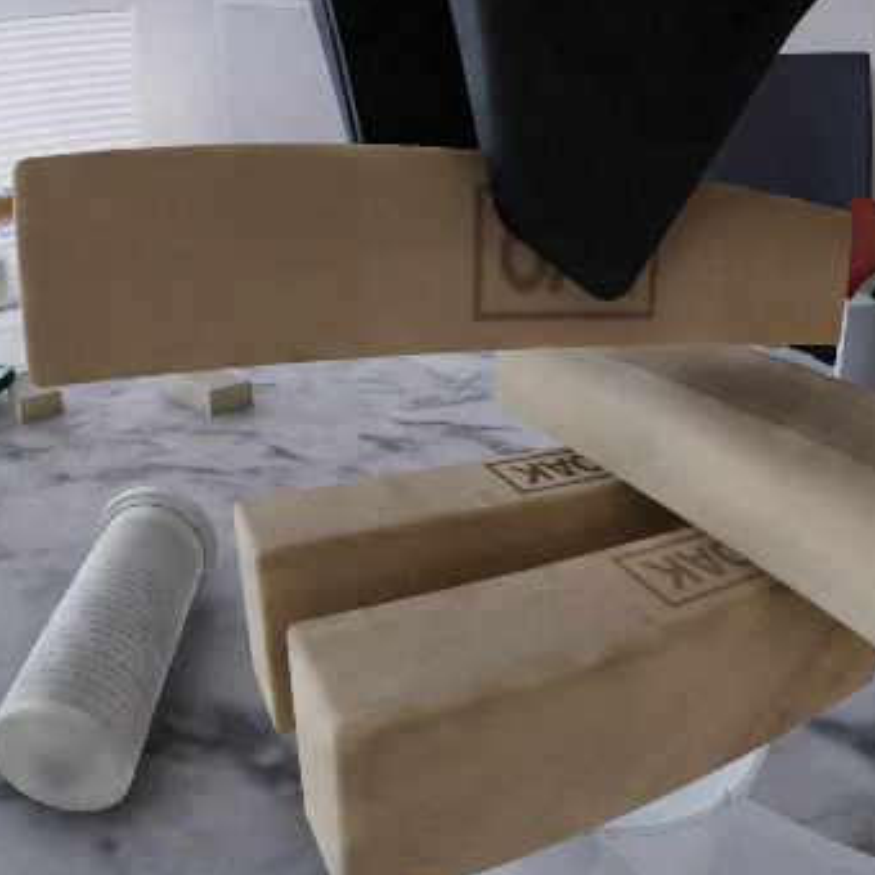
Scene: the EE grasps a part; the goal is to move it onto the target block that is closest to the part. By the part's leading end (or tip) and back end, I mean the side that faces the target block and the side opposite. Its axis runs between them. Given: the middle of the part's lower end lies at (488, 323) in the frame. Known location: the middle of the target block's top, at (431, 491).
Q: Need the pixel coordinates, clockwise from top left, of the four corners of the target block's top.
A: (229, 498), (556, 443), (623, 484), (255, 556)
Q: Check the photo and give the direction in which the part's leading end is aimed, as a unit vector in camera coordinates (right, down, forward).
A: [0.02, 0.93, 0.37]
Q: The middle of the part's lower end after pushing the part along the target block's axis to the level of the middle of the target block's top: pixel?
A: (482, 536)
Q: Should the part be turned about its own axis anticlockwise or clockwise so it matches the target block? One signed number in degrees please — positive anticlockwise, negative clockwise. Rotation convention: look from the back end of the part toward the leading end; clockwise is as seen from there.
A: 0
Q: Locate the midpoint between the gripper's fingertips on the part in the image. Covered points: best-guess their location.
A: (472, 248)
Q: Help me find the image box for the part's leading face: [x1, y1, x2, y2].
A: [28, 305, 842, 393]
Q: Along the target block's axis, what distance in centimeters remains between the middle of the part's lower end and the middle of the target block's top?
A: 2.13 cm
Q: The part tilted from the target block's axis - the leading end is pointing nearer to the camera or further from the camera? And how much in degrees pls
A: Nearer, 2°
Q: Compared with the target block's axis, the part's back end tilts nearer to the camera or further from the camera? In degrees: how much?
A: Further, 2°
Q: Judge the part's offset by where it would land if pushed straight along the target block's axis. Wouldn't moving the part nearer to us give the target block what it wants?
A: No
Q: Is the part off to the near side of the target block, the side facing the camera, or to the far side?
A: near
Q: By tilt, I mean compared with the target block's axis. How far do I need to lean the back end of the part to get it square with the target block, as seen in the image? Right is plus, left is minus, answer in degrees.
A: -2°
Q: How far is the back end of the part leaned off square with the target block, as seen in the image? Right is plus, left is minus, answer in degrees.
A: 2°
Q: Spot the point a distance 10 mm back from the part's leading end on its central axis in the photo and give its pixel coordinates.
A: (491, 211)
